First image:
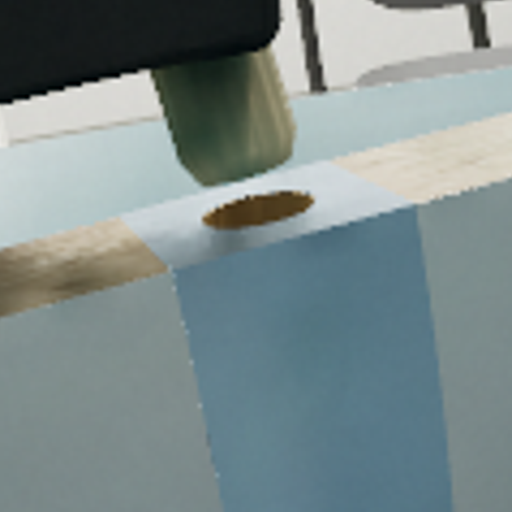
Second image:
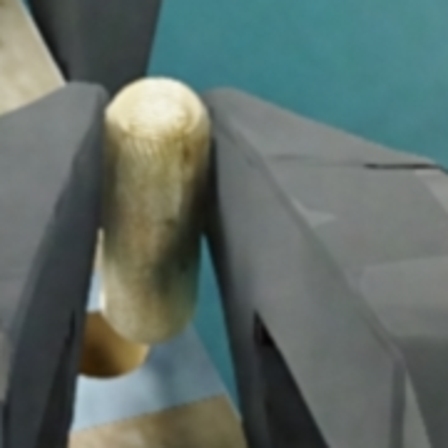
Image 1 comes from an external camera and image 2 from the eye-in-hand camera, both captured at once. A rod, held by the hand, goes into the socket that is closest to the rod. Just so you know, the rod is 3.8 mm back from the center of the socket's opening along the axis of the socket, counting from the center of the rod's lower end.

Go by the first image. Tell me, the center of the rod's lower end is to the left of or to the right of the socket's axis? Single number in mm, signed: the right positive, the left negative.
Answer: 0
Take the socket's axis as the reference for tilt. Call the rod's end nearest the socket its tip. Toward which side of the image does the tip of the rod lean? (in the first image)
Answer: Right
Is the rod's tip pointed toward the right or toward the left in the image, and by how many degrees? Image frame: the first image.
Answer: Toward the right, 6°
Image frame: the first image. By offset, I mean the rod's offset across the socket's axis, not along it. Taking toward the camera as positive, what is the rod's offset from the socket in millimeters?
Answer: 4 mm
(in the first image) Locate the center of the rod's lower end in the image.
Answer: (244, 168)
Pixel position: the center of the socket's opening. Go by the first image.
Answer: (258, 209)
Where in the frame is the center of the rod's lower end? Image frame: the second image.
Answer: (148, 314)
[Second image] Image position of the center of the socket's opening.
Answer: (101, 344)
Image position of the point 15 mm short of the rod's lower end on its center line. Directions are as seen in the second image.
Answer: (153, 196)
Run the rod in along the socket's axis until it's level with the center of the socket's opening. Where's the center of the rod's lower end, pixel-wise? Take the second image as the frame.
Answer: (146, 346)
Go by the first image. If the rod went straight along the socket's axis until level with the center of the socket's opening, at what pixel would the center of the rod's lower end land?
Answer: (255, 226)
